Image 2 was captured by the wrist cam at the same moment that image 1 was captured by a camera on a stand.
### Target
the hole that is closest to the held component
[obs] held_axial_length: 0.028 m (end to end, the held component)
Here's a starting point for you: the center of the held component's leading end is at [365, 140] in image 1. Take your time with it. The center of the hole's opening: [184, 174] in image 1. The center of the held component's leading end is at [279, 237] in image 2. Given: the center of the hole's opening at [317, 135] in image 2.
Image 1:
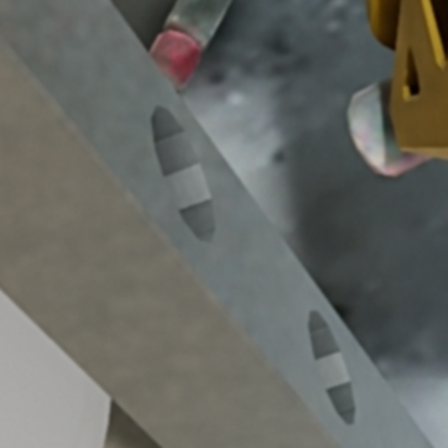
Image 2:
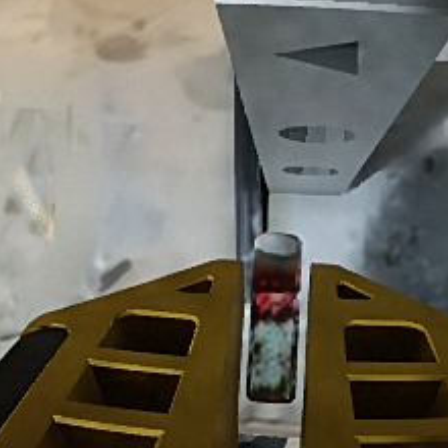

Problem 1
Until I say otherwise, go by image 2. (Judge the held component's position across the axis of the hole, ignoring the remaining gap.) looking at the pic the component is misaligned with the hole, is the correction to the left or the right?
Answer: to the right
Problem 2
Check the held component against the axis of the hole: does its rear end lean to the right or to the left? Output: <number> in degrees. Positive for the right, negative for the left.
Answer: 0.0
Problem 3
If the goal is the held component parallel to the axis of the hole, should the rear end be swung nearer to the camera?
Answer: no
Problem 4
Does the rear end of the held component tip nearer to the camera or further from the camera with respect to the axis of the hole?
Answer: nearer
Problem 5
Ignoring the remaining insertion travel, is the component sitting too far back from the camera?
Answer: No.
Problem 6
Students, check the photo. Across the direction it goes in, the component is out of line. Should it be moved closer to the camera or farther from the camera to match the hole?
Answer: Farther
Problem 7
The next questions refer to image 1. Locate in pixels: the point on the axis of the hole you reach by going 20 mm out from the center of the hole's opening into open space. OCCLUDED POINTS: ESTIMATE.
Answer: [374, 102]
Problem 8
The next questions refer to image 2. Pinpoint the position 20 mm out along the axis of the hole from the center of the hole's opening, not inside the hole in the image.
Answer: [312, 245]
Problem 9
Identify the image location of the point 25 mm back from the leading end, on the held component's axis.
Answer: [271, 382]
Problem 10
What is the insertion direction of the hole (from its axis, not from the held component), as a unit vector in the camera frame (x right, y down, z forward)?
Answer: [0.04, -0.97, 0.24]
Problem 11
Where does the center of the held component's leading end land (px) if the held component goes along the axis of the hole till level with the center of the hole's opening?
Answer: [284, 130]
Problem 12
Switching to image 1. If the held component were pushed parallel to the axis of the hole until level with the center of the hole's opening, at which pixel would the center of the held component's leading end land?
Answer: [180, 209]
